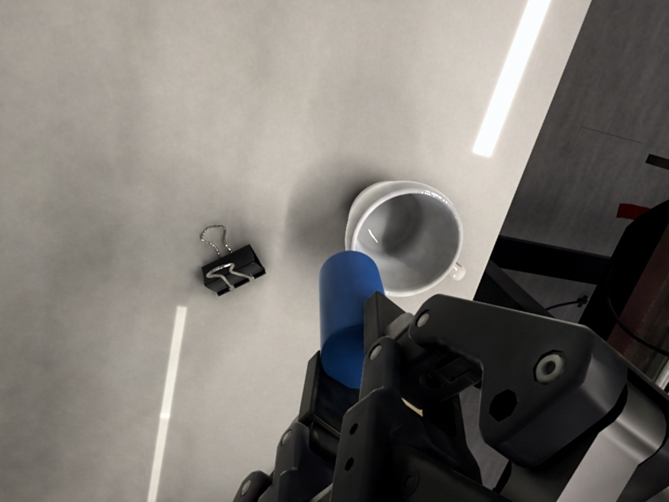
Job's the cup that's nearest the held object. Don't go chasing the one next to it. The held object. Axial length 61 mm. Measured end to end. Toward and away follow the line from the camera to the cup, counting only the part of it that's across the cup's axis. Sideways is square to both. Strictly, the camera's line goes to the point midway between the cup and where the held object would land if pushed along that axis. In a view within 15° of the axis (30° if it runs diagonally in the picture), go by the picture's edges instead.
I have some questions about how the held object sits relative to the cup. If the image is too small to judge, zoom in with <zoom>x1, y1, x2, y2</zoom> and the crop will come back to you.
<zoom>120, 110, 500, 490</zoom>
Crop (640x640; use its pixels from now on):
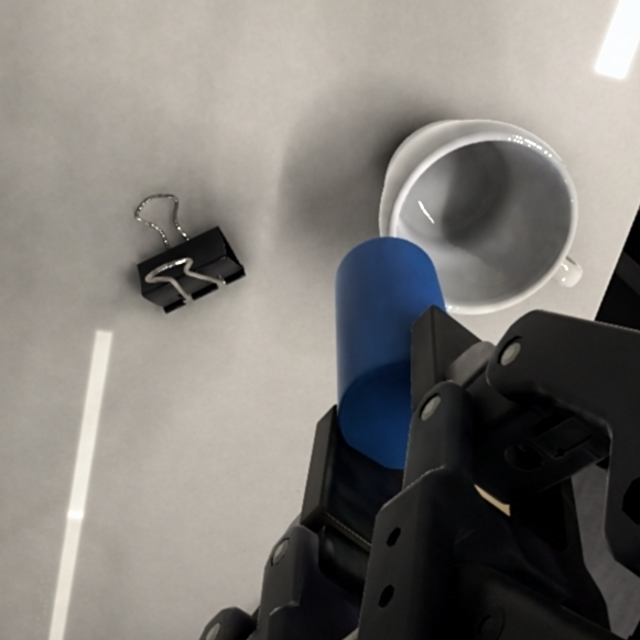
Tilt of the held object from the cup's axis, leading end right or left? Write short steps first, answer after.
Leading end at (385, 282)
50 mm back along its center line: (401, 387)
If it were straight, that would be at (429, 380)
The difference has a component of 26.8 px left
At about 4.37 px/mm, that's 26.8 / 4.37 = 6.1 mm
Its rear end leans asin(6.1 / 50) = 7° that way, so its leading end points right
Answer: right
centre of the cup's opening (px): (484, 228)
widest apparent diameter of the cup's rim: 182 px
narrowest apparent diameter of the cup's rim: 157 px
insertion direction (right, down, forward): [-0.17, -0.40, 0.90]
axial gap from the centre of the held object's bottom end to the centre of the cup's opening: 18.2 mm
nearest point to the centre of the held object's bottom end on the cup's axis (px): (503, 252)
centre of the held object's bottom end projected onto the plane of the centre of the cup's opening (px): (373, 255)
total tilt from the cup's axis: 7 degrees
